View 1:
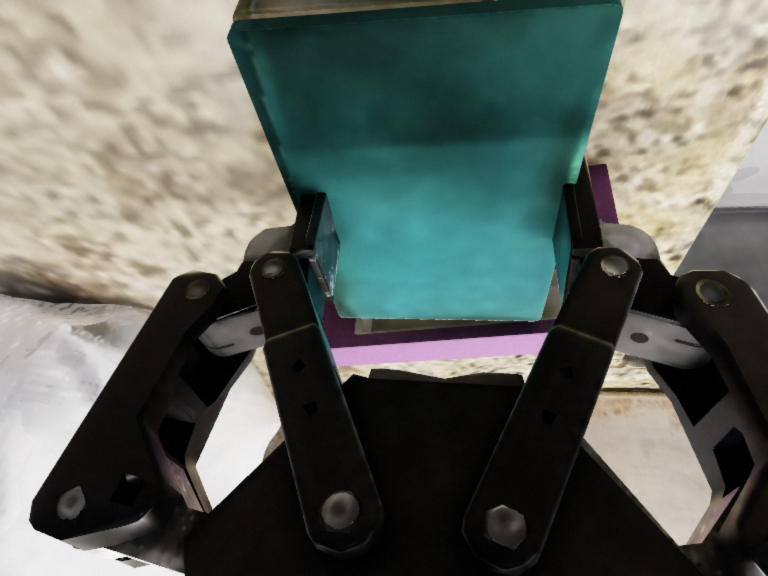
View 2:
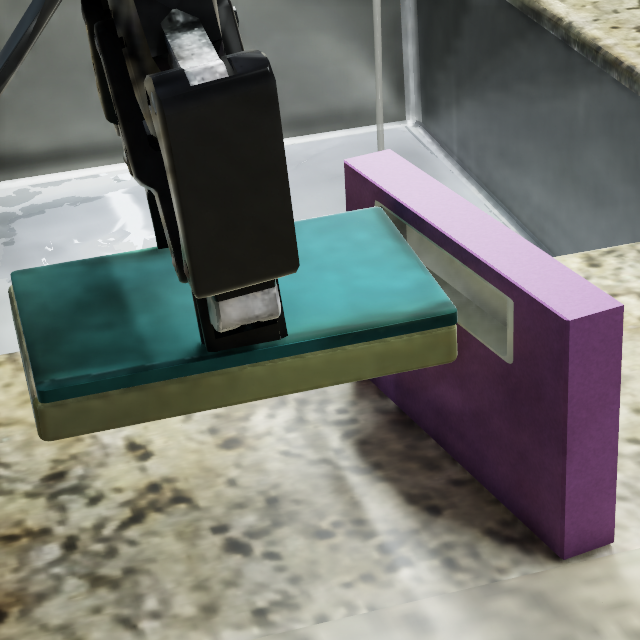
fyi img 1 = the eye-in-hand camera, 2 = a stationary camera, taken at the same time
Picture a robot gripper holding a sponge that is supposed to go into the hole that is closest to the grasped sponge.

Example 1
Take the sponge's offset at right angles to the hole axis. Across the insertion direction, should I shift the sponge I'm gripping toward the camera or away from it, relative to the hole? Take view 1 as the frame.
I should shift it away from the camera.

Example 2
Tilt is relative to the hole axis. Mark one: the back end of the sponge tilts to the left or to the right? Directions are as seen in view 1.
right

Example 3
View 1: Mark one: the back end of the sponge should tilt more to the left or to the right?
left
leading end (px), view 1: (439, 301)
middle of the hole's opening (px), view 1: (456, 302)
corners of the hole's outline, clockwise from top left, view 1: (365, 291), (557, 270), (563, 316), (361, 332)
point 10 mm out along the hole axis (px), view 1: (451, 290)
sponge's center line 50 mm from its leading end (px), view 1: (433, 214)
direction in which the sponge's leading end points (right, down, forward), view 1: [0.12, 0.53, 0.84]
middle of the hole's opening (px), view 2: (438, 277)
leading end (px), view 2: (417, 278)
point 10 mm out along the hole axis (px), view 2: (409, 285)
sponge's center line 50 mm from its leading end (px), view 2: (252, 309)
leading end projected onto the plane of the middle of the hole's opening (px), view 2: (446, 271)
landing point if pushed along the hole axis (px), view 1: (444, 312)
